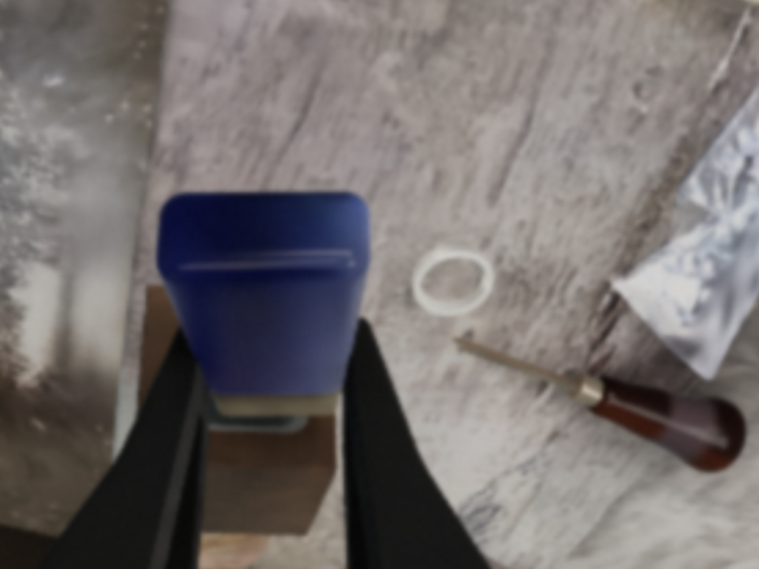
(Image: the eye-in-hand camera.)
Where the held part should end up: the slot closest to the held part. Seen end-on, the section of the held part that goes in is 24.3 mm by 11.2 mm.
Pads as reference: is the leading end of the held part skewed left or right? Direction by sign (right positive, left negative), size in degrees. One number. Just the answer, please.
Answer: 0

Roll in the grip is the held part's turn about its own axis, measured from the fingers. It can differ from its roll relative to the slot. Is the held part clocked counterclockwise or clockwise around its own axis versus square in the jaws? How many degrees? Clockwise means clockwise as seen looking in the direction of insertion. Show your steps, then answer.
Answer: Across its leading end, its midline runs from x=219, y=390 to x=337, y=390
Square in the fingers, that would run from x=219, y=389 to x=337, y=391
So it's rolled about 1° counterclockwise
So: 1° counterclockwise

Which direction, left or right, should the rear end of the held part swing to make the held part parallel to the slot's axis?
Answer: right

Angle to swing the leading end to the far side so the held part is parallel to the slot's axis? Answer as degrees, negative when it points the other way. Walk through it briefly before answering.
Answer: Leading end at x=278, y=390
50 mm back along its center line: x=275, y=309
If it were straight, that would be at x=311, y=242
The difference has a component of 66.5 px to the near side
At about 5.77 px/mm, that's 66.5 / 5.77 = 11.5 mm
Its rear end leans asin(11.5 / 50) = 13° that way, so its leading end points to the far side
So: -13

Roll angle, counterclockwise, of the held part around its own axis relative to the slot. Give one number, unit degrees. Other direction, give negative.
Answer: 1

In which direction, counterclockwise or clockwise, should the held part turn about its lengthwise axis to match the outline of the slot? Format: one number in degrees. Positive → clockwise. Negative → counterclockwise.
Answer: 1

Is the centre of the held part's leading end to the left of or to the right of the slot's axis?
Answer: right

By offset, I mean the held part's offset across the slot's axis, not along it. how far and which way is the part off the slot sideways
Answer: 8.5 mm right
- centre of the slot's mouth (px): x=233, y=397
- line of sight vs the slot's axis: 25°
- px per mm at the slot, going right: 5.0
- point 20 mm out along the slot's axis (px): x=239, y=350
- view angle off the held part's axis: 13°
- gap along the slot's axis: 4.9 mm
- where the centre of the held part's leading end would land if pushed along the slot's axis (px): x=275, y=401
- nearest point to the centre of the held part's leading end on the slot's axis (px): x=234, y=386
